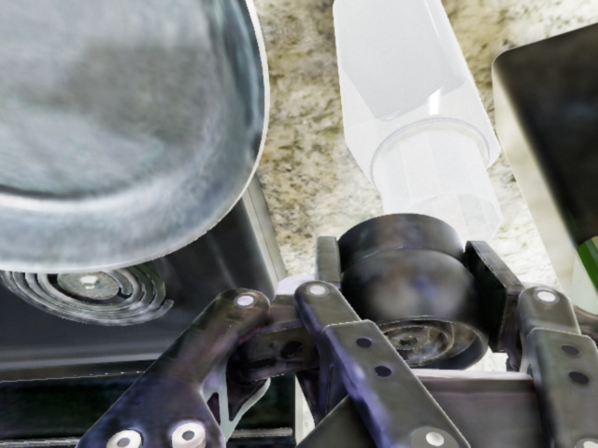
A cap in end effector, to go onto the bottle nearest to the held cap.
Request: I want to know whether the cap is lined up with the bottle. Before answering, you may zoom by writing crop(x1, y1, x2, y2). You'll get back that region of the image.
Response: crop(230, 118, 560, 448)
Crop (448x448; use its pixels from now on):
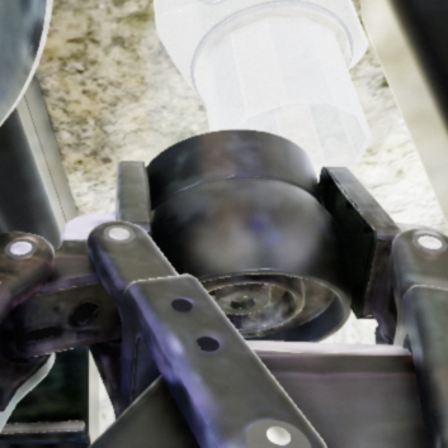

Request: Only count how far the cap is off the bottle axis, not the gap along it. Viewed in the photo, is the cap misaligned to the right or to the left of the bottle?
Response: Left

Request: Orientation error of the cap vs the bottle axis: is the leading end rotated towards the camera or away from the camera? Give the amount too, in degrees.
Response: 1° away

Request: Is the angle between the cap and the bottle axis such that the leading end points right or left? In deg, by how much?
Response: 0°

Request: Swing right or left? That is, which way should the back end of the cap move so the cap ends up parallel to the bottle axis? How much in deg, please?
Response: 0°
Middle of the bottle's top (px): (291, 150)
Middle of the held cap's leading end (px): (224, 186)
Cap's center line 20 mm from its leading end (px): (234, 249)
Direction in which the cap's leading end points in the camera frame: [0.01, -0.76, 0.65]
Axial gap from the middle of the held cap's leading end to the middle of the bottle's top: 7.5 mm
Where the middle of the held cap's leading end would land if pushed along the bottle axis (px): (221, 164)
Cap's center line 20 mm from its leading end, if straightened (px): (235, 250)
